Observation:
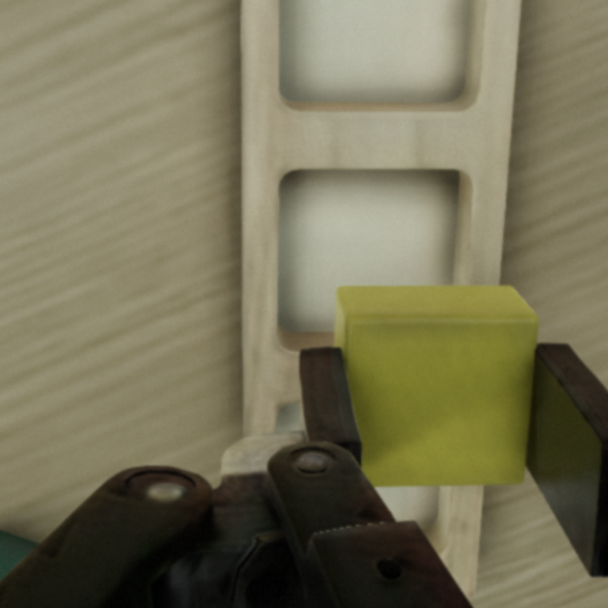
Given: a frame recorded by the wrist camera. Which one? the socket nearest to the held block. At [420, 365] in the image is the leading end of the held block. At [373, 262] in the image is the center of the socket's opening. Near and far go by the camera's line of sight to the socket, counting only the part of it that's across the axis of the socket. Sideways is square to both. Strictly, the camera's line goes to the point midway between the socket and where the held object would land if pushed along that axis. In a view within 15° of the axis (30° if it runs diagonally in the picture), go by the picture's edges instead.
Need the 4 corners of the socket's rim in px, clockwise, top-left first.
[278, 169], [474, 169], [461, 349], [276, 352]
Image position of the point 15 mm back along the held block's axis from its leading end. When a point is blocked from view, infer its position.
[436, 400]
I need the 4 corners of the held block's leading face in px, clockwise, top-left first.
[335, 284], [513, 283], [500, 442], [330, 444]
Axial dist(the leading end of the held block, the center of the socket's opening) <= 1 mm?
no
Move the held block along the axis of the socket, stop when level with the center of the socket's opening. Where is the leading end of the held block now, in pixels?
[392, 308]
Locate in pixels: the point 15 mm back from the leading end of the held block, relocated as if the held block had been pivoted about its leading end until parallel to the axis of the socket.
[437, 401]
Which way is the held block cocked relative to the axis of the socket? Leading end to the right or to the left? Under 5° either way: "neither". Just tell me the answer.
neither
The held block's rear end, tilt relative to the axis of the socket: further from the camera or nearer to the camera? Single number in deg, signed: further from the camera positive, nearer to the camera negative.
-1
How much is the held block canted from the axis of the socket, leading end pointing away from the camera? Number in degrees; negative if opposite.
+1
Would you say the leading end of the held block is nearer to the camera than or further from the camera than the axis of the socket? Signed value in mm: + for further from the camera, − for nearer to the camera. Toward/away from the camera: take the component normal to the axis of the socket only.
+11
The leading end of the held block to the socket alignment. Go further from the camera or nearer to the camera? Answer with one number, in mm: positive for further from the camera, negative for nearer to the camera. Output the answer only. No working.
-11
